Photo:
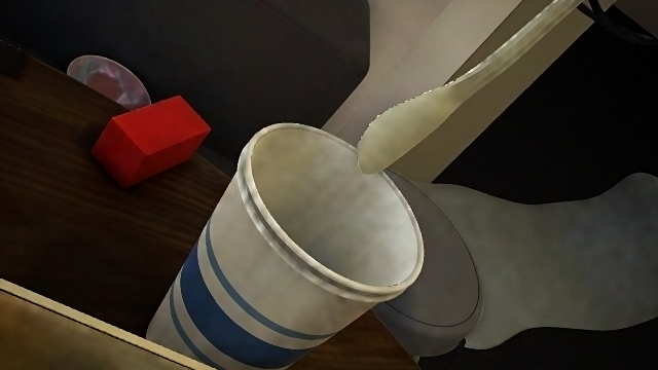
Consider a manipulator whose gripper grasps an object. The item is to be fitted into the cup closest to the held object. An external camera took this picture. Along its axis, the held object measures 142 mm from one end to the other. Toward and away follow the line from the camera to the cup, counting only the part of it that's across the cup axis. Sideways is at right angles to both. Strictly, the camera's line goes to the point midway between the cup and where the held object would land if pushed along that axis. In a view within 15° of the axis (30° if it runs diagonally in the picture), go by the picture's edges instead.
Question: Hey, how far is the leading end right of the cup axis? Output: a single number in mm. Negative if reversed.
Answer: -1.2
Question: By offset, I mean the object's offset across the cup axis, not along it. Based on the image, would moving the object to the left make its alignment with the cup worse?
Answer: Yes
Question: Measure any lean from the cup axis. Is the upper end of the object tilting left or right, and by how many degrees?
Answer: Right, 7.8 degrees
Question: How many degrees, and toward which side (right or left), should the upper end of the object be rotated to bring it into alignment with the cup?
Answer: 7.8° to the left
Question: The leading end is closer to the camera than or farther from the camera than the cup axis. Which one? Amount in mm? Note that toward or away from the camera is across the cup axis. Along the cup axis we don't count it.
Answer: closer, 3.7 mm
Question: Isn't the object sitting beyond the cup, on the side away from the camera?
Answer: No
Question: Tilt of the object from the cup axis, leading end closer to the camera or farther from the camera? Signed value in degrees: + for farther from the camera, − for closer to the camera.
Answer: -20.4
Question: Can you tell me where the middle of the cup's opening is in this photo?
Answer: (339, 201)
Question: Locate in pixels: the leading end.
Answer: (362, 172)
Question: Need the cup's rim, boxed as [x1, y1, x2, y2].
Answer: [251, 127, 418, 286]
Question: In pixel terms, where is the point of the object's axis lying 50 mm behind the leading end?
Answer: (463, 89)
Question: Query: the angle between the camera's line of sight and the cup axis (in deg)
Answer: 57.7°
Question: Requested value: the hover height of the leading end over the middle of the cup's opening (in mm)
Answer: 19.5 mm
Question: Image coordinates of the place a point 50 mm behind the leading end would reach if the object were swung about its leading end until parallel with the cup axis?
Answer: (445, 83)
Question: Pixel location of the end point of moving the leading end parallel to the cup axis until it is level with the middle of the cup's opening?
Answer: (334, 203)
